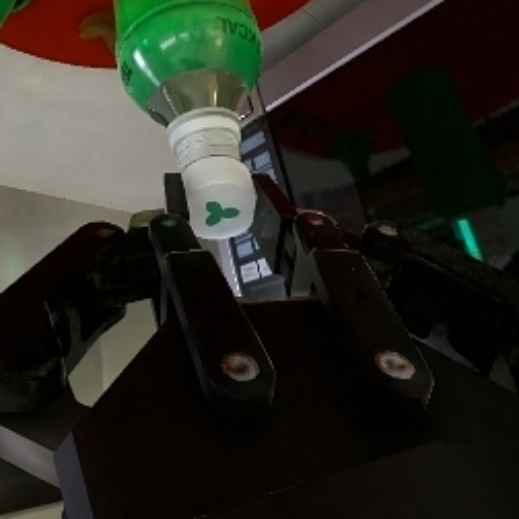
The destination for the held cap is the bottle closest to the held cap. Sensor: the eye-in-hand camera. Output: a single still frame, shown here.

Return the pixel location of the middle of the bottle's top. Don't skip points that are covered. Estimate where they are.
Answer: (211, 169)
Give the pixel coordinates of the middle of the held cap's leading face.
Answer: (214, 185)
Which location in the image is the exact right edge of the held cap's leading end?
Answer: (251, 178)
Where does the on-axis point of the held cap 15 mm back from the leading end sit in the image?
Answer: (219, 211)
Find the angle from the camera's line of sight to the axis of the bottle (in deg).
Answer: 65°
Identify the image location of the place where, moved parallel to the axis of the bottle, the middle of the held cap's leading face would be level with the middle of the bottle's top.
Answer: (210, 167)
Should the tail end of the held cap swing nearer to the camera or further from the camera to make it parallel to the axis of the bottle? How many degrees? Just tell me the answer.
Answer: further, 27°
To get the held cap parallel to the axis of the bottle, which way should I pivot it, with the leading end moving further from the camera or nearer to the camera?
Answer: nearer
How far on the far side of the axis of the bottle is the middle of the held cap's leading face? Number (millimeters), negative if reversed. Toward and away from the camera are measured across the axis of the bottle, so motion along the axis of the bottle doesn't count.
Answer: -1.8
